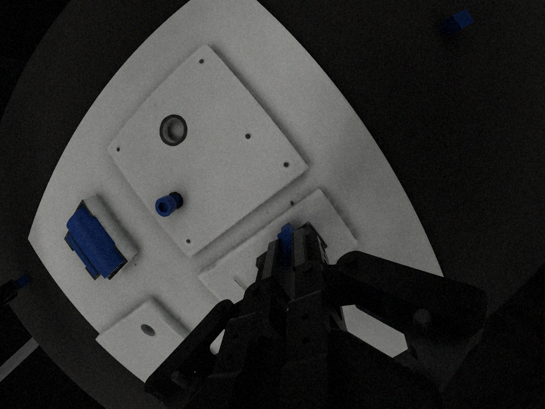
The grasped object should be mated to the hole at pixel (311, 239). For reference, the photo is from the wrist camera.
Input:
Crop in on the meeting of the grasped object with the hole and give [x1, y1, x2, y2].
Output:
[240, 150, 360, 270]
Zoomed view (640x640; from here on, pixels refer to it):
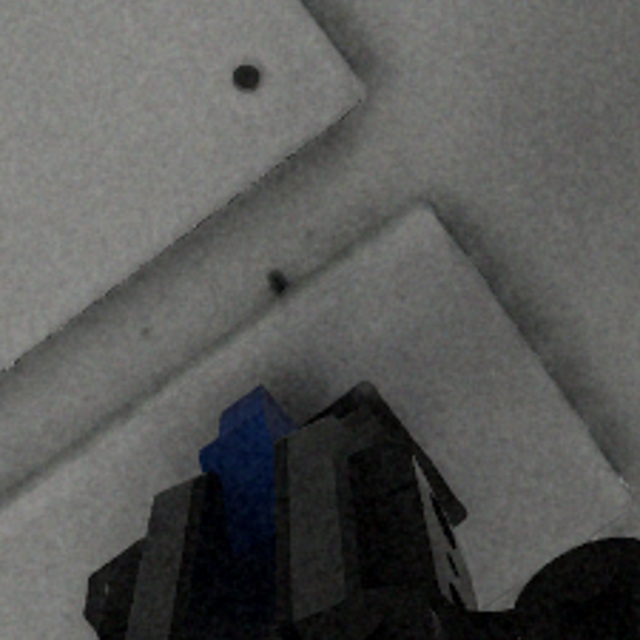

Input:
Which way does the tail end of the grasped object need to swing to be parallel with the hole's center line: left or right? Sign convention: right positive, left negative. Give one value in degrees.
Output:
1

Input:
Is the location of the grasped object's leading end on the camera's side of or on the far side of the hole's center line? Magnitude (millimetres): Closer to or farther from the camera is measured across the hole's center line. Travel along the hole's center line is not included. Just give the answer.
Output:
Camera's side, 6.5 mm

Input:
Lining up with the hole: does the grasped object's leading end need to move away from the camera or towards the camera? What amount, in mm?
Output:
Away, 6.5 mm
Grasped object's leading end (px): (286, 450)
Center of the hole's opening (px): (383, 475)
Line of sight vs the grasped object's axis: 29 degrees
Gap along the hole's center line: 3.1 mm
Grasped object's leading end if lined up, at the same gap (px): (385, 485)
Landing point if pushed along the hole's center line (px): (286, 441)
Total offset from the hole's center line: 13.5 mm
